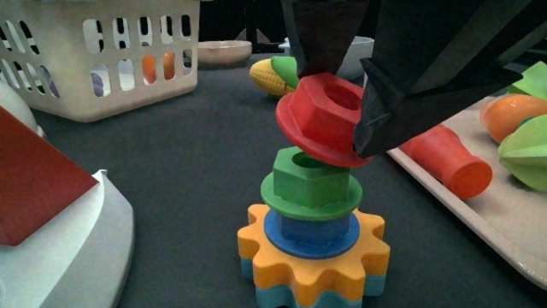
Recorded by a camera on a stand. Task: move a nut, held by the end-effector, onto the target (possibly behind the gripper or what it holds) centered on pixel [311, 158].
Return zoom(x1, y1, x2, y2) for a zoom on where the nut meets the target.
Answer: zoom(210, 50, 400, 240)
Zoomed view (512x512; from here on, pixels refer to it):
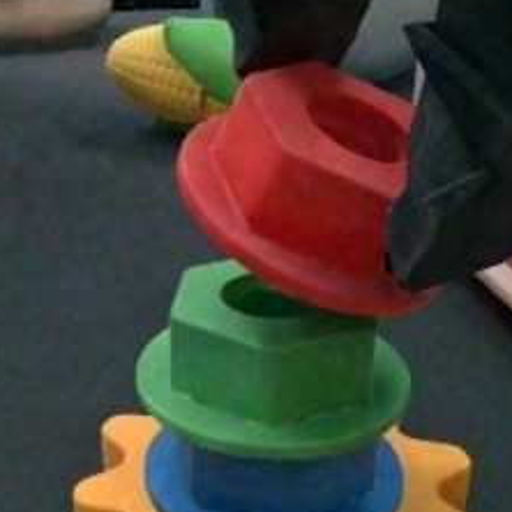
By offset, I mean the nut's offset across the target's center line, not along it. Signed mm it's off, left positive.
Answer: -4 mm
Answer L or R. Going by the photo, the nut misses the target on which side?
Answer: R
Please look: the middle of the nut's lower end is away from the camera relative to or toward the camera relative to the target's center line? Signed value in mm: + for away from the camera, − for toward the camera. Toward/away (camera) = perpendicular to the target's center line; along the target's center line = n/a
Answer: 3
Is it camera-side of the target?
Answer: No.
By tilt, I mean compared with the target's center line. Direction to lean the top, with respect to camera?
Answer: Away from the camera.
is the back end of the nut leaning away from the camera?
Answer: no
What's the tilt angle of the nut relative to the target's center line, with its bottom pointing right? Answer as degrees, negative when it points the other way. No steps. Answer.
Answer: -23
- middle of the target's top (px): (273, 293)
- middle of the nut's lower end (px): (310, 212)
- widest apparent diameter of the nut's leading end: 292 px
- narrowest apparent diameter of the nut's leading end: 151 px
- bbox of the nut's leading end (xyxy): [174, 125, 441, 318]
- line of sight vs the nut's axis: 59°
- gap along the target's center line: 10 mm
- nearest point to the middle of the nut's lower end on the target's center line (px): (276, 219)
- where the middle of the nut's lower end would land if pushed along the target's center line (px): (307, 284)
